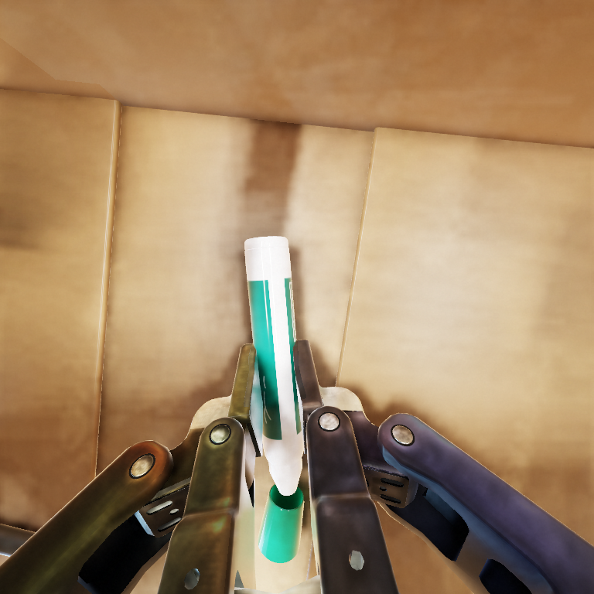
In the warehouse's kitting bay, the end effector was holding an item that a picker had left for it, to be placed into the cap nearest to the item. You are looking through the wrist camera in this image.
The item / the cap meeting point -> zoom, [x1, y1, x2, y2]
[200, 400, 370, 570]
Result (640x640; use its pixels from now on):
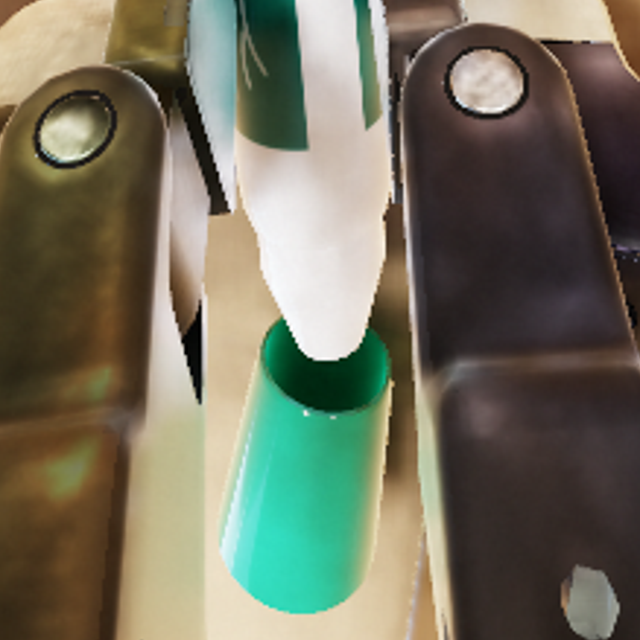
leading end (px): (330, 332)
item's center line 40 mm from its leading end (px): (301, 6)
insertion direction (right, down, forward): [-0.16, 0.98, 0.09]
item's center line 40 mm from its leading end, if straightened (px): (385, 8)
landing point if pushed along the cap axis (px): (323, 369)
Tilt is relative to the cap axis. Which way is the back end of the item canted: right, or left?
It's canted left.
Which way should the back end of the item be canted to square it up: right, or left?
It should be canted right.
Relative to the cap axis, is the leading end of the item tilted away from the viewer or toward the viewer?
away
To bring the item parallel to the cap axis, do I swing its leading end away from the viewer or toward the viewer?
toward
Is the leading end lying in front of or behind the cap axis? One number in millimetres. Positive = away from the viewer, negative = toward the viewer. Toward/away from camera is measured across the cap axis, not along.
-2
